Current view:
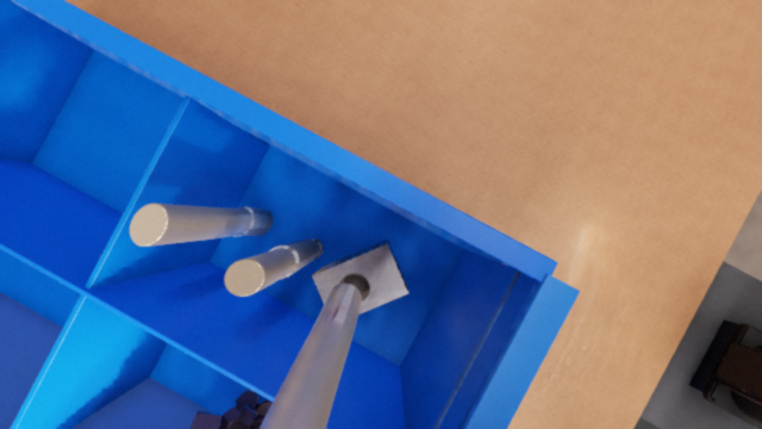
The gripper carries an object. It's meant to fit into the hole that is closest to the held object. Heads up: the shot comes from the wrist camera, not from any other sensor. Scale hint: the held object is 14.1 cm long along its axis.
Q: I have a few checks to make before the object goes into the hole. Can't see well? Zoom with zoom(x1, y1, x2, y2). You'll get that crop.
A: zoom(280, 240, 410, 370)
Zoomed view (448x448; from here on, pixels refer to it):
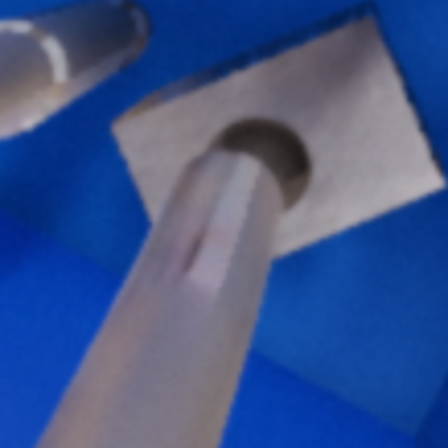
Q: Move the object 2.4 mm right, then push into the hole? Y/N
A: No. Tilt the object's tail end 2.7° right and 11.2° up in the image, pivoting on its leading end. Then make that move, and slide it straight in.
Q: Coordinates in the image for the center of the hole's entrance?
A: (256, 168)
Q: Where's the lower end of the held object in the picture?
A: (228, 195)
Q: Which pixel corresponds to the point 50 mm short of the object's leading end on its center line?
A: (163, 360)
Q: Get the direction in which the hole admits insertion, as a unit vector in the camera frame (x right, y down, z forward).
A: [0.02, 0.01, 1.00]
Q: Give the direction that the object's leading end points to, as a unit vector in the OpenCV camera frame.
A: [0.06, -0.18, 0.98]
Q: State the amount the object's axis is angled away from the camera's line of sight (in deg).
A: 25.6°
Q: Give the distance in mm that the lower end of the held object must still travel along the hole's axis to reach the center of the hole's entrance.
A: Unclear when looking along the axis: roughly 11 to 35 mm. A side view would help.
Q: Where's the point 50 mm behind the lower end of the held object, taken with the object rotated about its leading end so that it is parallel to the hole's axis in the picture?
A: (180, 285)
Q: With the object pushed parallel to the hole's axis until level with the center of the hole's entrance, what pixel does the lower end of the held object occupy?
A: (244, 166)
